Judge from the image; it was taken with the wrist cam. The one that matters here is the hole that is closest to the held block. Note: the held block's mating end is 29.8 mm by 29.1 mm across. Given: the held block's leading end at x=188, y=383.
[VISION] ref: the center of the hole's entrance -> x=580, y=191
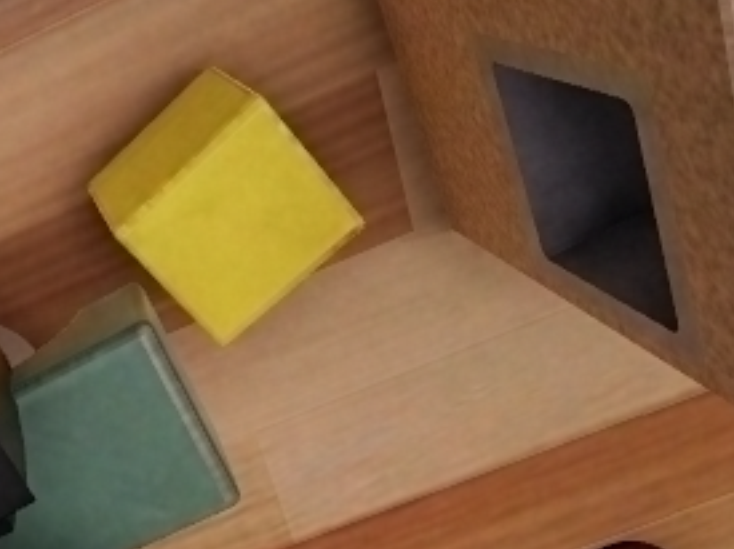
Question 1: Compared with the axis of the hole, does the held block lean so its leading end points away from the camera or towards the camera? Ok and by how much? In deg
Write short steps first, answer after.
If it were straight, the held block would be seen about 89° from end-on
It's seen about 92° from end-on
Its tail end leans 92 - 89 = 3° away from the camera, so its leading end points towards the camera
Answer: 3 degrees towards

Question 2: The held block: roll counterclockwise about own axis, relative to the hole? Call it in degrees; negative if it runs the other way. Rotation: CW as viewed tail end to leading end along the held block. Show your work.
Across its leading end, its midline runs from x=143, y=295 to x=231, y=466
Matched to the hole, that would run from x=145, y=301 to x=227, y=458
So it's rolled about 11° counterclockwise
Answer: 11

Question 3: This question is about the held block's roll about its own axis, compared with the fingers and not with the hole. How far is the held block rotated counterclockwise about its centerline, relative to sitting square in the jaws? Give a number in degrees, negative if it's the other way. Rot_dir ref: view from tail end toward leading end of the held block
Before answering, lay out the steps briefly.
Across its leading end, its midline runs from x=143, y=295 to x=231, y=466
Square in the fingers, that would run from x=144, y=300 to x=228, y=460
So it's rolled about 9° counterclockwise
Answer: 9

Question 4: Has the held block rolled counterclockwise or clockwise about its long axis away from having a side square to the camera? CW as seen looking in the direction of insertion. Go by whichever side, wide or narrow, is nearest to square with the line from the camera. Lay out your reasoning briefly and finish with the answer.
Across its leading end, its midline runs from x=143, y=295 to x=231, y=466
Square to the camera, that would run from x=143, y=293 to x=233, y=474
So it's rolled about 18° clockwise
Answer: clockwise

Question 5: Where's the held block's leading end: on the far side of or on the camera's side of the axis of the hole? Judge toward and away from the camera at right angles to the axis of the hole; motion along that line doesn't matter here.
far side

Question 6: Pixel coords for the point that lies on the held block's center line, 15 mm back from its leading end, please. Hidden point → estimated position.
x=97, y=428

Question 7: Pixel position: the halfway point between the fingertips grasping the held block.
x=4, y=462

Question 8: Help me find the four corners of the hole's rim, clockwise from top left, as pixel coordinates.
x=489, y=61, x=631, y=100, x=680, y=336, x=543, y=257

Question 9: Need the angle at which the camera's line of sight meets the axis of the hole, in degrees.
68

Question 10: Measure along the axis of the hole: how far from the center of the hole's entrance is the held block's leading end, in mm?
56.3 mm

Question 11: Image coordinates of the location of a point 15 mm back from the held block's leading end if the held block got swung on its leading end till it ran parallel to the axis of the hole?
x=97, y=429

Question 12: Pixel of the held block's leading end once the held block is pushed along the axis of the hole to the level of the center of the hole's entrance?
x=567, y=194

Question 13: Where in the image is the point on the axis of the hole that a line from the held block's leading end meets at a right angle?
x=189, y=386
